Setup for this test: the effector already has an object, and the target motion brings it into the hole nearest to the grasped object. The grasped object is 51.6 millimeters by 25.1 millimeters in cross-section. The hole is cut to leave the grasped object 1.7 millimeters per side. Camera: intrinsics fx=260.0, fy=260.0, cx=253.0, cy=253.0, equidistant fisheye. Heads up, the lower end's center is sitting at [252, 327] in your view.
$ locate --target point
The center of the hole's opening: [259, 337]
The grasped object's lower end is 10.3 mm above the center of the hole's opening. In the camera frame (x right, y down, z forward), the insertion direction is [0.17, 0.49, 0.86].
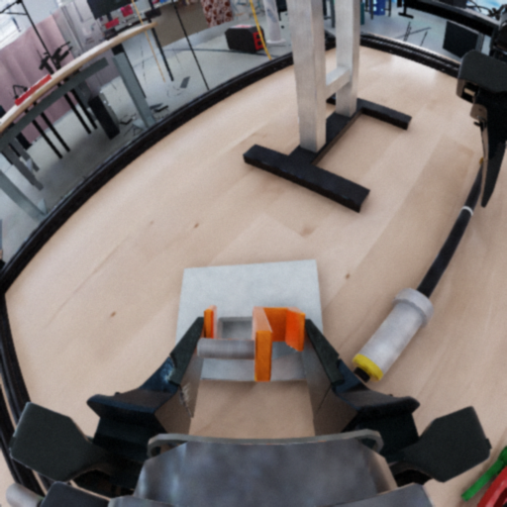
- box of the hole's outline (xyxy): [216, 313, 305, 360]
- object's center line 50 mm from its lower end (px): [254, 354]
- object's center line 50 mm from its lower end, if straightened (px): [231, 298]
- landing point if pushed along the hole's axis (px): [255, 330]
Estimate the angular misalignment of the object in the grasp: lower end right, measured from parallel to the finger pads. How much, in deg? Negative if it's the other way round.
0
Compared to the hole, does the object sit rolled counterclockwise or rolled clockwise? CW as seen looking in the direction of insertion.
clockwise
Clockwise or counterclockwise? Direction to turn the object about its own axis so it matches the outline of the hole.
counterclockwise
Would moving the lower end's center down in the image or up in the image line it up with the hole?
down
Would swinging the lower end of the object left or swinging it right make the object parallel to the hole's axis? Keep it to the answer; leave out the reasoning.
right
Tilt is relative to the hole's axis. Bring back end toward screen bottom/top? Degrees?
Toward screen top, 26°
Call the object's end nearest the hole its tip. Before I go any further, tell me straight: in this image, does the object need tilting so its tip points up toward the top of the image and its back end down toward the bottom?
No
